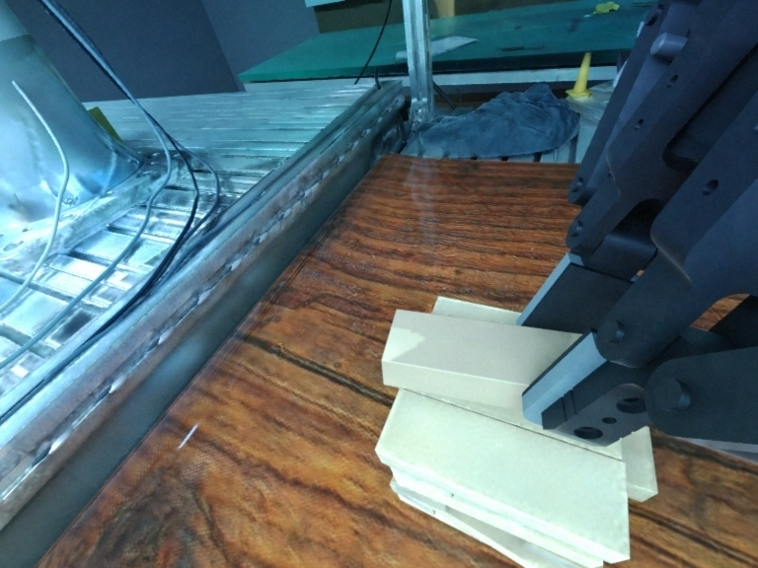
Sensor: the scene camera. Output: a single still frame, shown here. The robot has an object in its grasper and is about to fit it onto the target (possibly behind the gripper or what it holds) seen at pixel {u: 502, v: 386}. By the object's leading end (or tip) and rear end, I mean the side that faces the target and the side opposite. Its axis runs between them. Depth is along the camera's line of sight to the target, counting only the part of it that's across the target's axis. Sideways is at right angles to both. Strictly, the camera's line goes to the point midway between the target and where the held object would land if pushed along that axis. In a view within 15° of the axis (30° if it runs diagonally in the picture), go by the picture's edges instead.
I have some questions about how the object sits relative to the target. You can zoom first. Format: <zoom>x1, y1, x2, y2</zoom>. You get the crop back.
<zoom>240, 108, 700, 568</zoom>
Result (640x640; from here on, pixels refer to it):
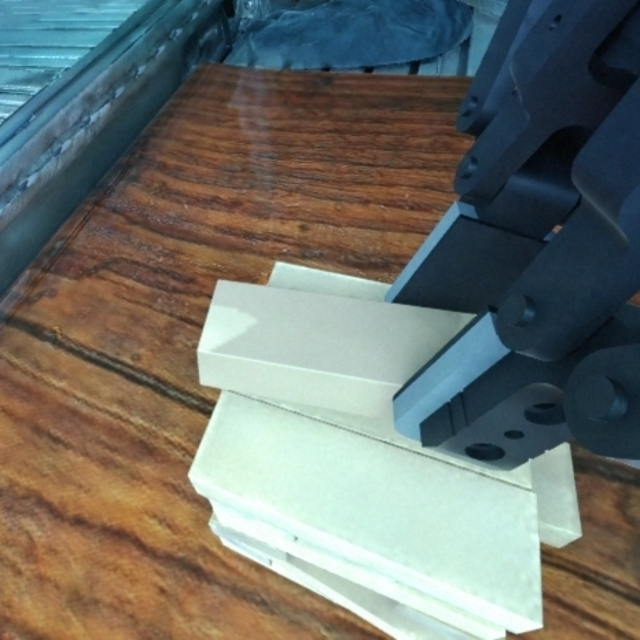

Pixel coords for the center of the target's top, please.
(365, 387)

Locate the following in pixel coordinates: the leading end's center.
(348, 370)

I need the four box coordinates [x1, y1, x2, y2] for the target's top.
[218, 315, 534, 491]

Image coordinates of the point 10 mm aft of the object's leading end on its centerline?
(355, 347)

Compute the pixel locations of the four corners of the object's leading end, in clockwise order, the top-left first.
(219, 313), (496, 356), (522, 446), (199, 385)

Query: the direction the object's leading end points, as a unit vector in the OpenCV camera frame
[0.06, 0.76, 0.65]

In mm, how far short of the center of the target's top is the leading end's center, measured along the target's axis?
6.4 mm

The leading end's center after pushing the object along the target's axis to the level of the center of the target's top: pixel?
(347, 382)

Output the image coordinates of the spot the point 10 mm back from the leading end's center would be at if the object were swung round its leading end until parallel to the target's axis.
(351, 350)

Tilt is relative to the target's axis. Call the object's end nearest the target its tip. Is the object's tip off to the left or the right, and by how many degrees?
The left, 4°

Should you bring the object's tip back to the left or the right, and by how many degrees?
The right, 4°

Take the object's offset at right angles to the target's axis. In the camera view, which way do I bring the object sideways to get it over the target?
To the right

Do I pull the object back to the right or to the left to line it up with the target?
right

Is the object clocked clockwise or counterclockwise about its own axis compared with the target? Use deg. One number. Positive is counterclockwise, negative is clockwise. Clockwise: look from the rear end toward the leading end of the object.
10

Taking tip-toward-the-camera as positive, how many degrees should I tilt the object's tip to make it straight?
-7 degrees

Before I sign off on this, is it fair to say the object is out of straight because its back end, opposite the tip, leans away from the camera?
Yes

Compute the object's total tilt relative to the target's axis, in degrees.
8
